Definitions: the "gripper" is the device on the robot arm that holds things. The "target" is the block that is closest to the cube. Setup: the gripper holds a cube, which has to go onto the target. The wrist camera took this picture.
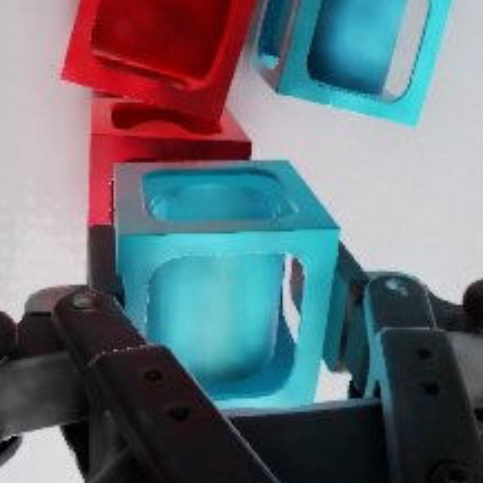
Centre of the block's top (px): (167, 214)
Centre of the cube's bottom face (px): (199, 242)
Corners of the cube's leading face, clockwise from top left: (113, 162), (288, 158), (274, 312), (112, 319)
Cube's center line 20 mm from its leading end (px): (212, 277)
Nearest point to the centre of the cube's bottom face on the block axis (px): (173, 239)
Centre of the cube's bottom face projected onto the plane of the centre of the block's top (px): (191, 217)

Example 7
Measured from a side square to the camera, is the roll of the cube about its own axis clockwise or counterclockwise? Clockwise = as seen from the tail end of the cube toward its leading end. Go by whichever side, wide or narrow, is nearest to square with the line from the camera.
Clockwise

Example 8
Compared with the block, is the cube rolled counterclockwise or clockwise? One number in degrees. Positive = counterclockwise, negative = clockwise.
2

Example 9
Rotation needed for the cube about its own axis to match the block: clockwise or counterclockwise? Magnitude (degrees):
Clockwise, 2 degrees

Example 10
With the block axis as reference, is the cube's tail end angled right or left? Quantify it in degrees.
Right, 1 degree

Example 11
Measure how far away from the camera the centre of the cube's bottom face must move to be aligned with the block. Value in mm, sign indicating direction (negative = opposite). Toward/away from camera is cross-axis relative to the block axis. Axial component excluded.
-3

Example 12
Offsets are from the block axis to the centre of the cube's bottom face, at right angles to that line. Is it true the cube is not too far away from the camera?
No
